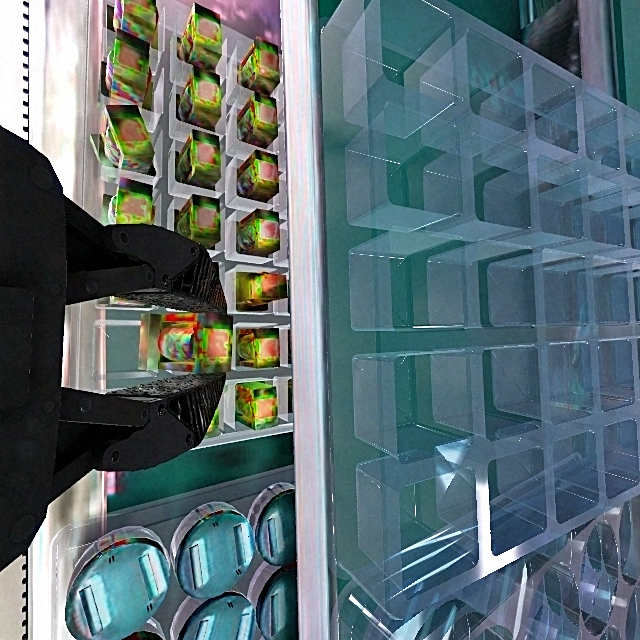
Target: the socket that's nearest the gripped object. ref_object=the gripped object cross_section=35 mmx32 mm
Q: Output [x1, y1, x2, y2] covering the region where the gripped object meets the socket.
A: [50, 230, 260, 440]
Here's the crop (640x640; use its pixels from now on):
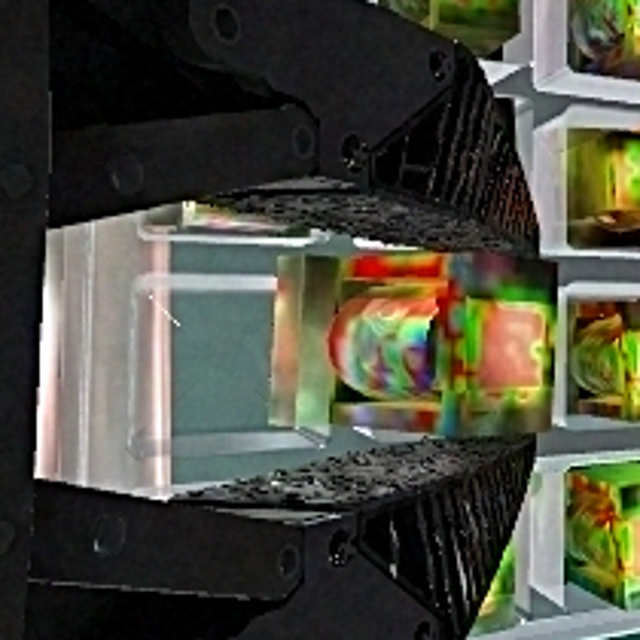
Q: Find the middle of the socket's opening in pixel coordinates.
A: [235, 364]
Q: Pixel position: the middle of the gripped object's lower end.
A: [343, 340]
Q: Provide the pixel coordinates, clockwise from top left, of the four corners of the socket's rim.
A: [131, 272], [334, 276], [331, 448], [125, 461]
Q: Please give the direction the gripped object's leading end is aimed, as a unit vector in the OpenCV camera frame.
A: [-0.84, 0.02, 0.55]
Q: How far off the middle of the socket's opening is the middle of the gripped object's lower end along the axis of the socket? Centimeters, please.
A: Hard to tell when looking along the axis: probably 2.7 to 5.6 cm. A look from the side would settle it.
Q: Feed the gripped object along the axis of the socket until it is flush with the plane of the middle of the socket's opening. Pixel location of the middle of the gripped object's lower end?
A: [315, 339]
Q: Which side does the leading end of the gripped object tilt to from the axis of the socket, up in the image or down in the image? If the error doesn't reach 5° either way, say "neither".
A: neither
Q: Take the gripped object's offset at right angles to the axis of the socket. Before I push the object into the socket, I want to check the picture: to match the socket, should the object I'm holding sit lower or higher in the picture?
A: lower
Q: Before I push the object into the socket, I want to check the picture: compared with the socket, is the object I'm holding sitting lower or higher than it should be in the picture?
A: higher
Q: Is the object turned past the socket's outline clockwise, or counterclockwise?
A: clockwise
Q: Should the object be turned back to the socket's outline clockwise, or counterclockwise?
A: counterclockwise
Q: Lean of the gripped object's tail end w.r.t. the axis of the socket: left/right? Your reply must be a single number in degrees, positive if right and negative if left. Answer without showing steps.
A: 22
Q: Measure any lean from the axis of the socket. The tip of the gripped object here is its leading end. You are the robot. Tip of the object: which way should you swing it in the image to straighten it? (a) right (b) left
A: a
